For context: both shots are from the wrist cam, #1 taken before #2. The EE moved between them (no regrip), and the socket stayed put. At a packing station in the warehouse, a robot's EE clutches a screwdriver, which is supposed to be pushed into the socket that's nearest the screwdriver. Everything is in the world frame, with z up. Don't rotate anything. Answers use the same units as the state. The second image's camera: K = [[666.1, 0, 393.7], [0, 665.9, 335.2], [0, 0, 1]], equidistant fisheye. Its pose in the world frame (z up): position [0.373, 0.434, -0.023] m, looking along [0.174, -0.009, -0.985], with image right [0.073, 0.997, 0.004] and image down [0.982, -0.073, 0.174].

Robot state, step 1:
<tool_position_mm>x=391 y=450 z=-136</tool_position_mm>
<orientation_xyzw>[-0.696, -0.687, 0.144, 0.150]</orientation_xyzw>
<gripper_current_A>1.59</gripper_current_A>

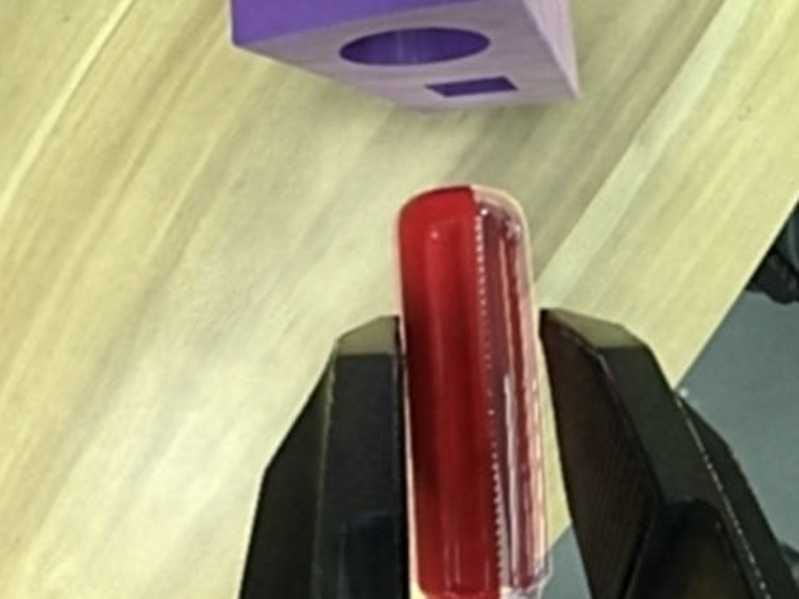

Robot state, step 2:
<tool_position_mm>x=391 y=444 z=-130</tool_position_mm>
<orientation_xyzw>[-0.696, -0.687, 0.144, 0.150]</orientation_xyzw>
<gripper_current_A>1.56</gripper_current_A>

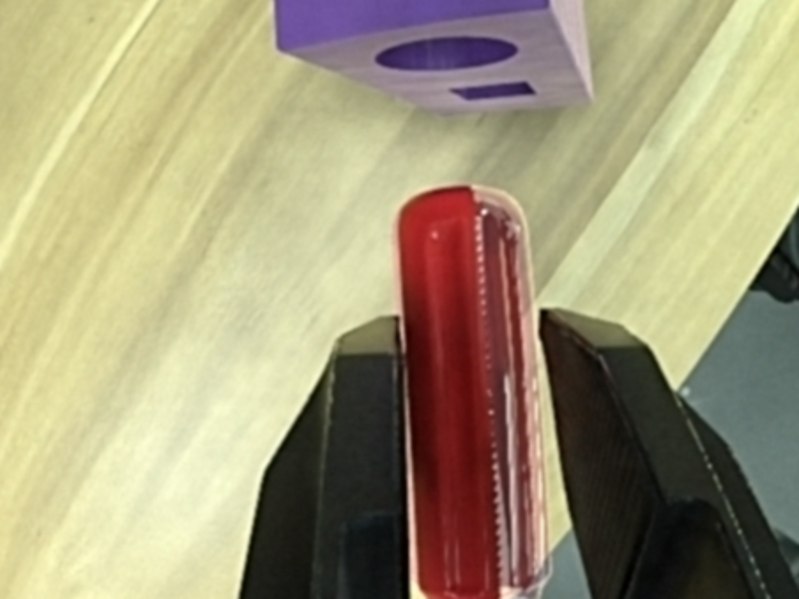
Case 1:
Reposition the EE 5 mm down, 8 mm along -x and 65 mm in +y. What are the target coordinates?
x=383 y=509 z=-135

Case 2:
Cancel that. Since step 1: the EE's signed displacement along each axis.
x=0 y=-6 z=6
